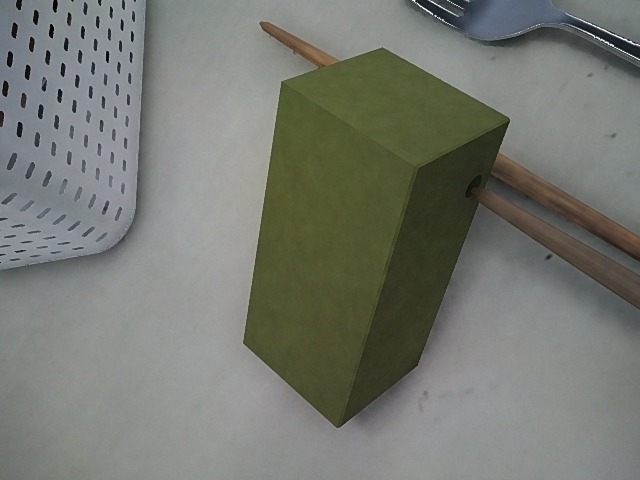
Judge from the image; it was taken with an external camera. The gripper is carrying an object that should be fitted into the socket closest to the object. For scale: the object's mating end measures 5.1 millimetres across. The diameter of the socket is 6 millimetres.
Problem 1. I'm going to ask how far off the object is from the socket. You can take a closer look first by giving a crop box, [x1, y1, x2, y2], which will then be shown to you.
[440, 120, 590, 270]
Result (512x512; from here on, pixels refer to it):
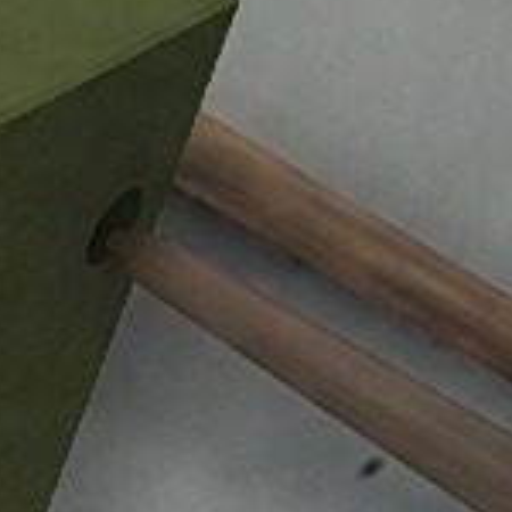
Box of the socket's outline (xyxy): [85, 188, 142, 265]
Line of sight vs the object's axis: 73.8°
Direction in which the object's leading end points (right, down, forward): [-0.74, -0.54, 0.40]
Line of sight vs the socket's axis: 70.0°
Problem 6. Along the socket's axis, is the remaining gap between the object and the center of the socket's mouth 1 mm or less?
Yes
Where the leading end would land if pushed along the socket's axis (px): (109, 235)
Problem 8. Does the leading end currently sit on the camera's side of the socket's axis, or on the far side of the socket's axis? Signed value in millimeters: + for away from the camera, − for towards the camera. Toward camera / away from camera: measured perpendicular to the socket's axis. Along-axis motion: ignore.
0.2
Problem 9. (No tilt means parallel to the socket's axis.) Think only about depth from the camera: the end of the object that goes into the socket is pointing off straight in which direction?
Toward the camera
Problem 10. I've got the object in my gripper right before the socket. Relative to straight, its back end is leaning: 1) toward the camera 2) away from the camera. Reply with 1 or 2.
2
